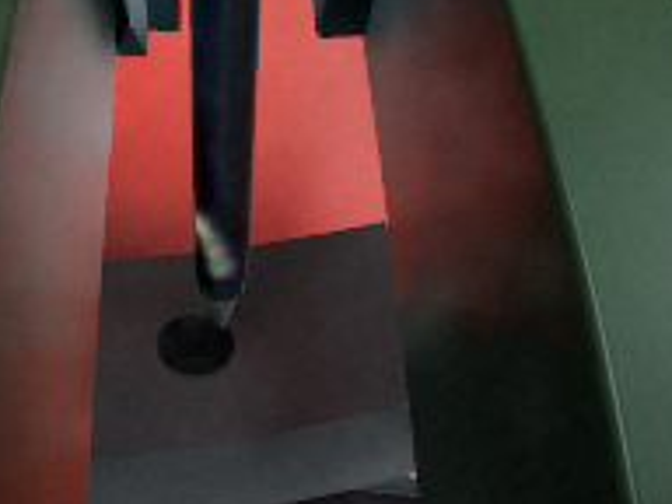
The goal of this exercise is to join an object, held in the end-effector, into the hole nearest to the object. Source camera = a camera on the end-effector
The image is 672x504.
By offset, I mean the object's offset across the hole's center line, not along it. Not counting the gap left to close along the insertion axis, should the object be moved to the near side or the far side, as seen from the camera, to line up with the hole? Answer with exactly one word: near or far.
near
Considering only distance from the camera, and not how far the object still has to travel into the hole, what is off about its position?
It is too far from the camera
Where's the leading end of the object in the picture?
(220, 325)
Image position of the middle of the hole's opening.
(195, 344)
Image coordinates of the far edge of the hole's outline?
(195, 314)
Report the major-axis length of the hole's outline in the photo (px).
79 px
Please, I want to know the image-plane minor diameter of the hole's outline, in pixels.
61 px
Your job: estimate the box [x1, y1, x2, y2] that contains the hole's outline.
[155, 314, 234, 376]
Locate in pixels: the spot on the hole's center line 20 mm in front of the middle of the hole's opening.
(193, 284)
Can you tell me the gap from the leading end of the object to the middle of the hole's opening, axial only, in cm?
0.3 cm
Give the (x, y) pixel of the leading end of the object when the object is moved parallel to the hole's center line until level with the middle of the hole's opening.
(220, 332)
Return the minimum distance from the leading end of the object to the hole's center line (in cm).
0.5 cm
